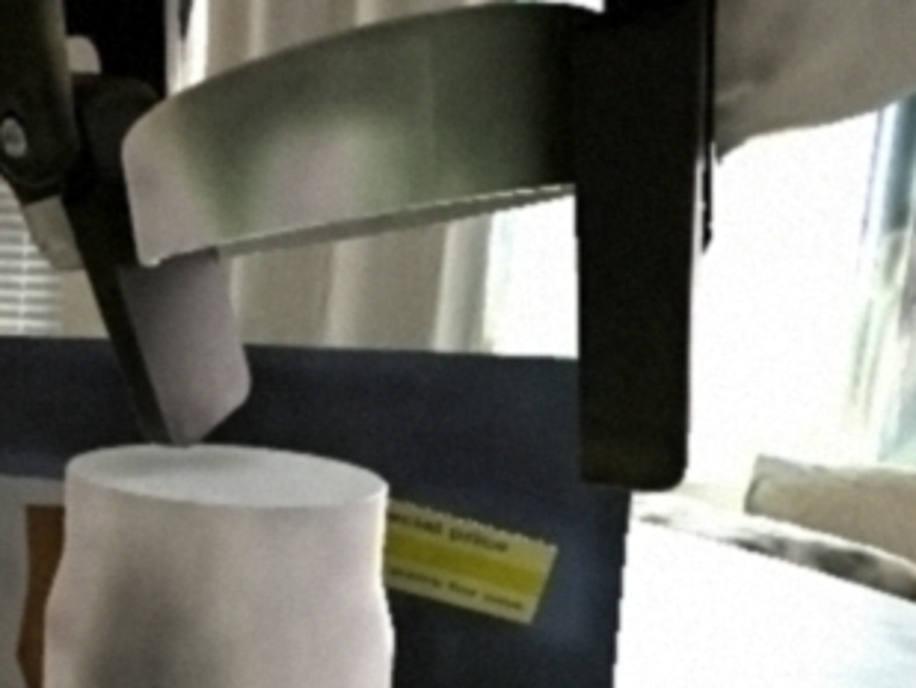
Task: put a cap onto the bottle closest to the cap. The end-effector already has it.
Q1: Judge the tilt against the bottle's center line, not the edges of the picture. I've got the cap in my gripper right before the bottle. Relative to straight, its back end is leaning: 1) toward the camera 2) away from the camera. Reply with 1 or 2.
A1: 1

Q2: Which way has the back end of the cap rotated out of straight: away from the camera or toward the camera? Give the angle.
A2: Toward the camera, 9.3°

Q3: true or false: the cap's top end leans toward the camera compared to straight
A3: true

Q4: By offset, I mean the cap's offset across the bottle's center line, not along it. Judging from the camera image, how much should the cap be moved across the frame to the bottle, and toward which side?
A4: 14 mm toward the left

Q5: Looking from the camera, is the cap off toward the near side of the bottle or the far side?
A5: Near side

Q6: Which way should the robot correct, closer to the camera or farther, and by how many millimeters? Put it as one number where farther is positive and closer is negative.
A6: +9 mm

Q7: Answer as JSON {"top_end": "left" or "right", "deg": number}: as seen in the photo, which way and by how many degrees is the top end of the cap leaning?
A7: {"top_end": "left", "deg": 9.8}
